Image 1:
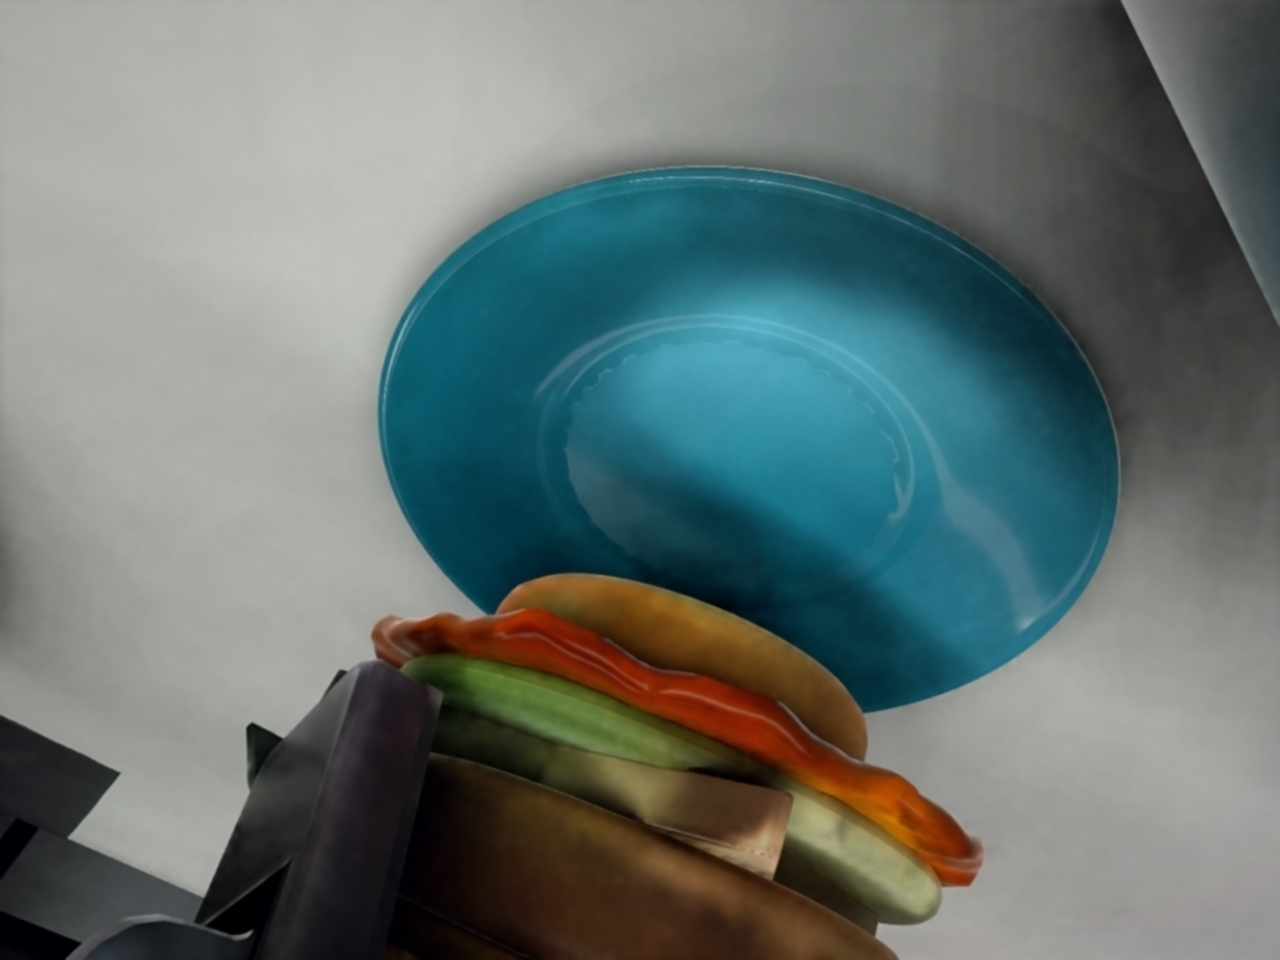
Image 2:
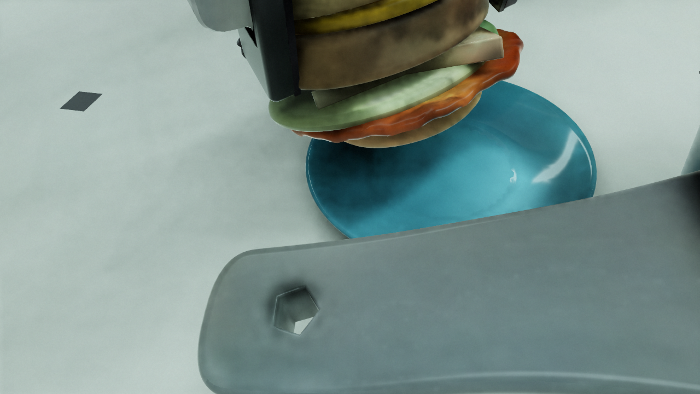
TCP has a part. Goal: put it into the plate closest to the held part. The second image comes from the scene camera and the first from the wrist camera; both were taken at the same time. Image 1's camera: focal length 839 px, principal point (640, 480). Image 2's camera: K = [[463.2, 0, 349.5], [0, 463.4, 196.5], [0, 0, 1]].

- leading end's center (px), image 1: (683, 660)
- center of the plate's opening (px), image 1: (717, 524)
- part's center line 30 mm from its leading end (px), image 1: (605, 884)
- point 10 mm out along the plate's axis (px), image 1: (706, 578)
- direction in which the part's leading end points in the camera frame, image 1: [0.35, -0.81, 0.48]
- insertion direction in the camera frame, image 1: [0.22, -0.67, 0.71]
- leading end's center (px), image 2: (406, 111)
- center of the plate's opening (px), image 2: (442, 150)
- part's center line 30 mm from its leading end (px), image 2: (384, 24)
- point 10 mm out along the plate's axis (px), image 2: (443, 128)
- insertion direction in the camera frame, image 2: [0.09, 0.68, 0.73]
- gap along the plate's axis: 14.3 mm
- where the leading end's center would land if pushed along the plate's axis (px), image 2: (406, 143)
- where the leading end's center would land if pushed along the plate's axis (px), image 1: (700, 582)
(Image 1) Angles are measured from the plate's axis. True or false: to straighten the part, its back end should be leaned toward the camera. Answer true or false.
true
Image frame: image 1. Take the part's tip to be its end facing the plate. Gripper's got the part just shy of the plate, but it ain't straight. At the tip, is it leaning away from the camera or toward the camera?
Toward
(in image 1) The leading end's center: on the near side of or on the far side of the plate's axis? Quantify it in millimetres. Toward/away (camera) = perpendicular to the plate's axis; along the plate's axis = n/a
far side, 13.3 mm
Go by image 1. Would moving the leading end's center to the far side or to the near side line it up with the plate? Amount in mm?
near side, 13.3 mm
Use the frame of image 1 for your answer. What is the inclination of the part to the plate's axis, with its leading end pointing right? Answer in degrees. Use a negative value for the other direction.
7.0
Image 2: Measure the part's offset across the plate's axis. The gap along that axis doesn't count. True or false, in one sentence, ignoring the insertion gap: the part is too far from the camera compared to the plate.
True, it is too far from the camera.
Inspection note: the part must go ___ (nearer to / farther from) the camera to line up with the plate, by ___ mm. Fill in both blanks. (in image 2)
Nearer to, 3.7 mm
